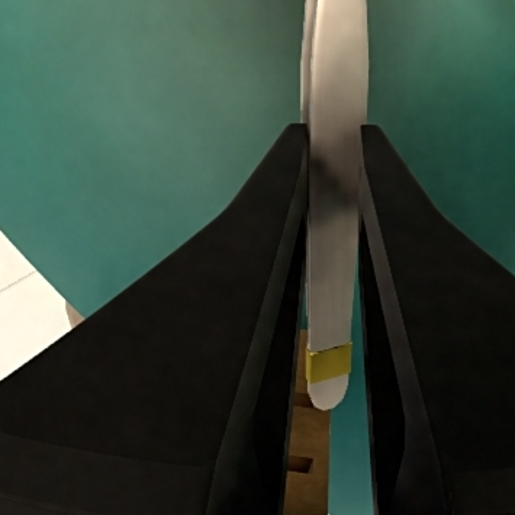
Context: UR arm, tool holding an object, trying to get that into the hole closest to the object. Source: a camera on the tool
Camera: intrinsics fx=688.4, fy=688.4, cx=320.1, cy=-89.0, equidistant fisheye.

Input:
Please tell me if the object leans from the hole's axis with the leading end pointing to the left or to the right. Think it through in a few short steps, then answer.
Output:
Leading end at [327, 405]
50 mm back along its center line: [329, 218]
If it were straight, that would be at [387, 220]
The difference has a component of 56.2 px to the left
At about 5.78 px/mm, that's 56.2 / 5.78 = 9.7 mm
Its rear end leans asin(9.7 / 50) = 11° that way, so its leading end points to the right
So: Right

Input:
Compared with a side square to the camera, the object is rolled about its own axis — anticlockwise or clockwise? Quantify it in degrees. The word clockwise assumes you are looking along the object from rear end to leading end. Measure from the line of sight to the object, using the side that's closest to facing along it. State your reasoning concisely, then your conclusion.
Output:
Across its leading end, its midline runs from [315, 409] to [339, 402]
Square to the camera, that would run from [314, 405] to [341, 405]
So it's rolled about 24° anticlockwise
So: 24° anticlockwise

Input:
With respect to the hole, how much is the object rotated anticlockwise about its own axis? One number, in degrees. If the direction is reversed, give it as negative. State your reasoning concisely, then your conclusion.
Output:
Across its leading end, its midline runs from [315, 409] to [339, 402]
Matched to the hole, that would run from [314, 405] to [341, 405]
So it's rolled about 25° anticlockwise
So: 25

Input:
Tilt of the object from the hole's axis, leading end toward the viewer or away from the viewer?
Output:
Away

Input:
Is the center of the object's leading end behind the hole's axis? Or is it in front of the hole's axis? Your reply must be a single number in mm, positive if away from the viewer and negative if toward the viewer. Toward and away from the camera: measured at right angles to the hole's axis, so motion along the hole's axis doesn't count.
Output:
5.5

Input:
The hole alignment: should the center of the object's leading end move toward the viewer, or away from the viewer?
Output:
Toward

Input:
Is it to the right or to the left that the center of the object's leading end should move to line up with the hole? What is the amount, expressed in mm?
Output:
4.1 mm left

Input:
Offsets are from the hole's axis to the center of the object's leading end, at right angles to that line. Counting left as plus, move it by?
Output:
4.1 mm

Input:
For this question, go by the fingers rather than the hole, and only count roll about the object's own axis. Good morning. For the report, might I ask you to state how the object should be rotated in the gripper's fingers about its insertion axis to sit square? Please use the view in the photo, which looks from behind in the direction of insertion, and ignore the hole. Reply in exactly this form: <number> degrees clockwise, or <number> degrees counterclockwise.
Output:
24 degrees clockwise
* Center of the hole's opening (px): [287, 462]
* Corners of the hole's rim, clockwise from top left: [263, 450], [313, 458], [312, 474], [261, 466]
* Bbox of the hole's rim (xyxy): [261, 450, 313, 474]
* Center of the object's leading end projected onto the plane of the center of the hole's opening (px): [311, 450]
